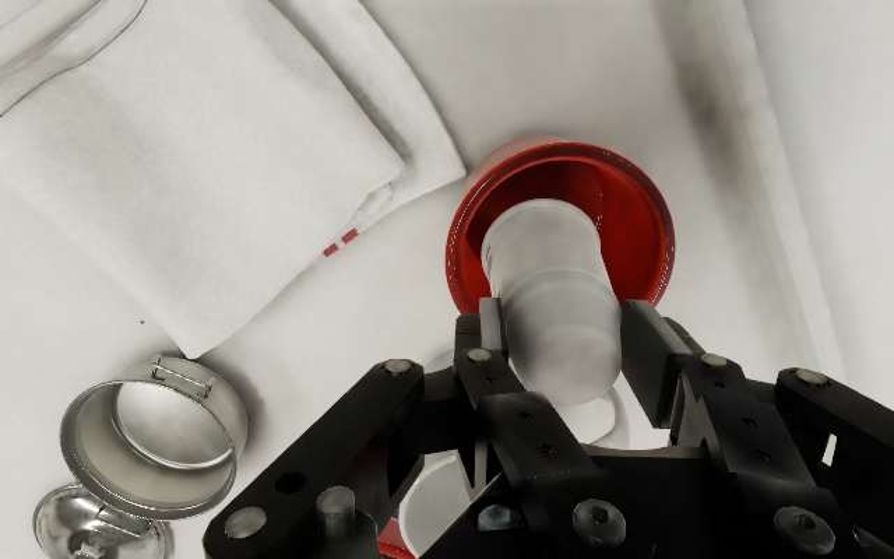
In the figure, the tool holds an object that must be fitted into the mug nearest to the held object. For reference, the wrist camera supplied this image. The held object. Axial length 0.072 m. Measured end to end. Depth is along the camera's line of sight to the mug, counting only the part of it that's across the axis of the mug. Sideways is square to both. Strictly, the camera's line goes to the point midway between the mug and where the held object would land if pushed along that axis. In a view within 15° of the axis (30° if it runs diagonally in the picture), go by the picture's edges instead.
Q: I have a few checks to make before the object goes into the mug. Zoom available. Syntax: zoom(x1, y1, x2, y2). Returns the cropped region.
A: zoom(340, 80, 770, 510)
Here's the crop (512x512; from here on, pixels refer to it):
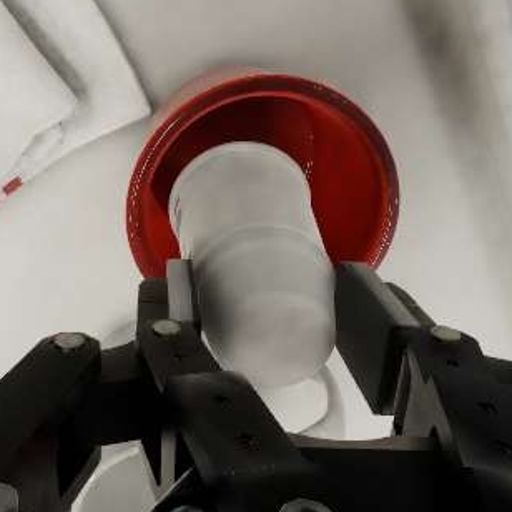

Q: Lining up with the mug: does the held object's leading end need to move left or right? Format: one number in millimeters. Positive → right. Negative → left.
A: +5.0

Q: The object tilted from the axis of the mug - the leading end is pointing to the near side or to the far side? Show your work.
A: Leading end at (238, 206)
50 mm back along its center line: (262, 295)
If it were straight, that would be at (268, 269)
The difference has a component of 22.4 px to the far side
At about 3.48 px/mm, that's 22.4 / 3.48 = 6.4 mm
Its rear end leans asin(6.4 / 50) = 7° that way, so its leading end points to the near side
Answer: Near side

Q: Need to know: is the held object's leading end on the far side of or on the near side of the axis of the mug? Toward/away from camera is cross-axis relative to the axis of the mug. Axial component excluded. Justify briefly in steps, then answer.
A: Leading end at (238, 206), mug at (260, 215)
Gap along the axis ≈ 4.5 mm
Pushed straight in, it lands at (236, 201)
Its miss has a component of 23.0 px to the near side
Scale that way ≈ 2.79 px/mm
Offset = 23.0 / 2.79 = 8.2 mm
Answer: Near side

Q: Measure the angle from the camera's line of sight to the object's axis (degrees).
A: 29

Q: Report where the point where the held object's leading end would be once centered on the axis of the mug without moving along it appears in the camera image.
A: (263, 220)
